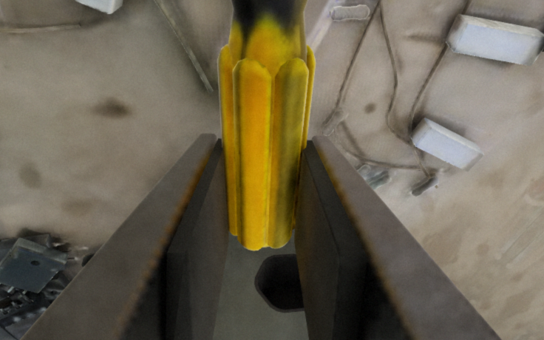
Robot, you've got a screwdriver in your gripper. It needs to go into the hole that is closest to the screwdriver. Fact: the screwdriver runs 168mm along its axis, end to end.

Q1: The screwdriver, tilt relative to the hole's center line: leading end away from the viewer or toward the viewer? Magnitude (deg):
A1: Toward, 2°

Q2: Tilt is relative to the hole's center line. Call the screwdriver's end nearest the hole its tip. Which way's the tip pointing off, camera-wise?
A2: Toward the camera.

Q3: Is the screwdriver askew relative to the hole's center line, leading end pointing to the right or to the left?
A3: Right

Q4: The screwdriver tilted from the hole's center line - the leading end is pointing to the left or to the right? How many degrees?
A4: Right, 4°

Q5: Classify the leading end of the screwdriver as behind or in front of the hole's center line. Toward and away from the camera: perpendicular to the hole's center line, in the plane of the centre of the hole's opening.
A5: In front

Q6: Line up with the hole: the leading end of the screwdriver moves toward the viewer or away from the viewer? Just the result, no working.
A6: Away

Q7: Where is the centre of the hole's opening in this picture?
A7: x=289, y=281

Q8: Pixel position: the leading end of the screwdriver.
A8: x=261, y=230

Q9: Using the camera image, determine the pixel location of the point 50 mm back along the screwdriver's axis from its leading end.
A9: x=267, y=43

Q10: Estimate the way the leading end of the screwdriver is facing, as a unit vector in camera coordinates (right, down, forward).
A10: [-0.05, 0.78, 0.62]

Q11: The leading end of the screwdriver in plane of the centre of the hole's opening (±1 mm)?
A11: No

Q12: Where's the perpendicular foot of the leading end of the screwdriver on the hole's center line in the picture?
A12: x=301, y=225

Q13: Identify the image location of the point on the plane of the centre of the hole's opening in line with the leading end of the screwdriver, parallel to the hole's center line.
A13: x=255, y=287
